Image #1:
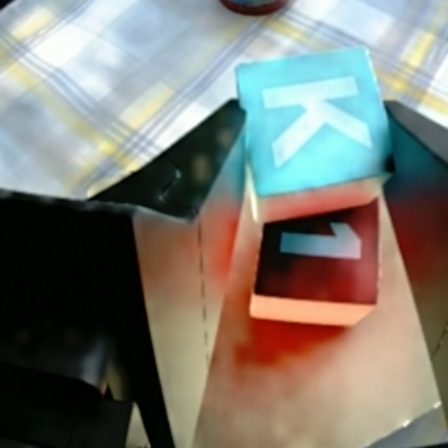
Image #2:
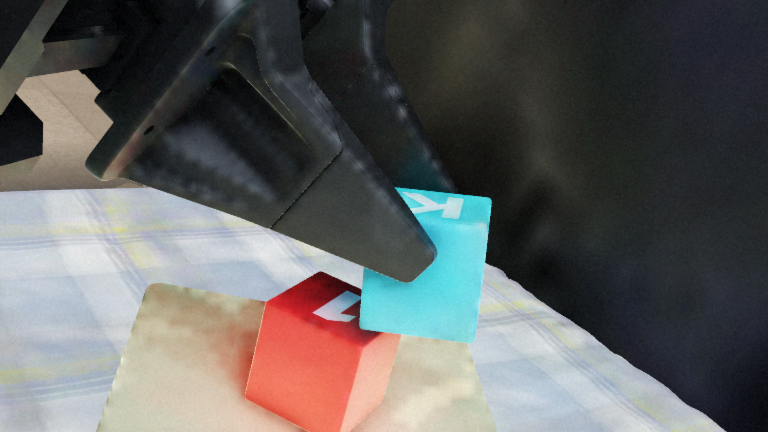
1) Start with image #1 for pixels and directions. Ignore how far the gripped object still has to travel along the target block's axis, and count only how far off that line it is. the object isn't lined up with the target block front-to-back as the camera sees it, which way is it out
back, away from the camera
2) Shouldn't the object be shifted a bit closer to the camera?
Yes
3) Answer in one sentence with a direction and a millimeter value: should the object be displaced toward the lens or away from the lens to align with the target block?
It should be displaced 19 mm toward the lens.
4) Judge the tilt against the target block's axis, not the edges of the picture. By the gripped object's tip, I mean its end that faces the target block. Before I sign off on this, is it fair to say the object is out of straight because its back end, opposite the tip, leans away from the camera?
No
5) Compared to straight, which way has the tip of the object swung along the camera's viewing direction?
Away from the camera
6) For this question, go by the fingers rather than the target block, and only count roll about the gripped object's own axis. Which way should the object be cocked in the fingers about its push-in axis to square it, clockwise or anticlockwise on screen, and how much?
clockwise, 10°
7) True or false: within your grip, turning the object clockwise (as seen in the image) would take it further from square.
False
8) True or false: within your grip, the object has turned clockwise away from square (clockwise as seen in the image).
False
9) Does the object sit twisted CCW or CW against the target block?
It sits twisted 16° CCW.
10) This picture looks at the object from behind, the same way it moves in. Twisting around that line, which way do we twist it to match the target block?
Clockwise.
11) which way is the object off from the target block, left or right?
left
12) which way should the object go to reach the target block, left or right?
right
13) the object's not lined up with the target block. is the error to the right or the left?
to the left
